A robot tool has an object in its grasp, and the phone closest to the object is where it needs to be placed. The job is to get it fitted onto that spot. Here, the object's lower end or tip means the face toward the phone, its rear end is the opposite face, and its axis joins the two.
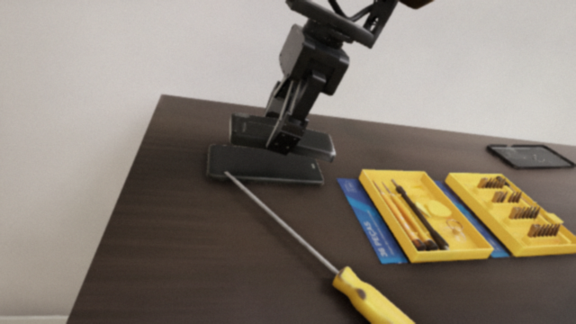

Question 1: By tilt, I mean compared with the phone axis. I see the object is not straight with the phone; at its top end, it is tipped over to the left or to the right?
It is tipped to the right.

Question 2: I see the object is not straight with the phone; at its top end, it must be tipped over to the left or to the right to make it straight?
It must be tipped to the left.

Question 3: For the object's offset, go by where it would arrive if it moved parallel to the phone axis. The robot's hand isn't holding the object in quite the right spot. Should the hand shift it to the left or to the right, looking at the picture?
It should shift it to the left.

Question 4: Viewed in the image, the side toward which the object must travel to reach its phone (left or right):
Left
